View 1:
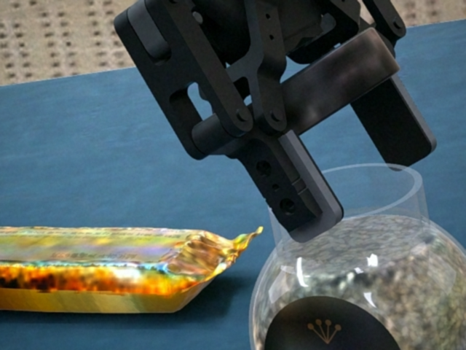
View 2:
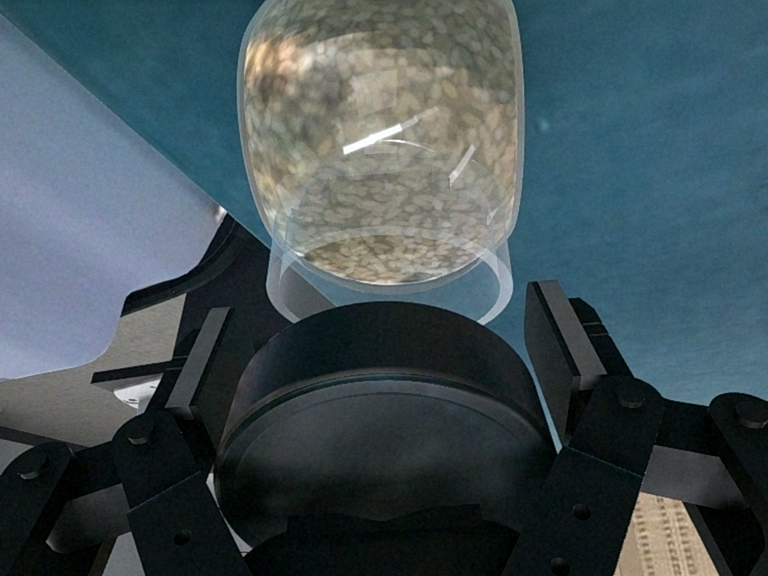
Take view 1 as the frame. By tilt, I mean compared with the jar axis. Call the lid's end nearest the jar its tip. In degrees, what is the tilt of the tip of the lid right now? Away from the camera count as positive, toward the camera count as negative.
-17°
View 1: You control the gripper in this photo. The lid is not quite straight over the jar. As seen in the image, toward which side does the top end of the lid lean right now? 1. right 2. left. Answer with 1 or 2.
2
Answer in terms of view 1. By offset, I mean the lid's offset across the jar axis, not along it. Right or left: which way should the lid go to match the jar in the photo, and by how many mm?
Right, 0.8 mm
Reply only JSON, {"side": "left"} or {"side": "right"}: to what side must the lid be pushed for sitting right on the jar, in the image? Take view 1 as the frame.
{"side": "right"}
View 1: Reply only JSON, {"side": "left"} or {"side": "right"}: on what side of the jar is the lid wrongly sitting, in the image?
{"side": "left"}
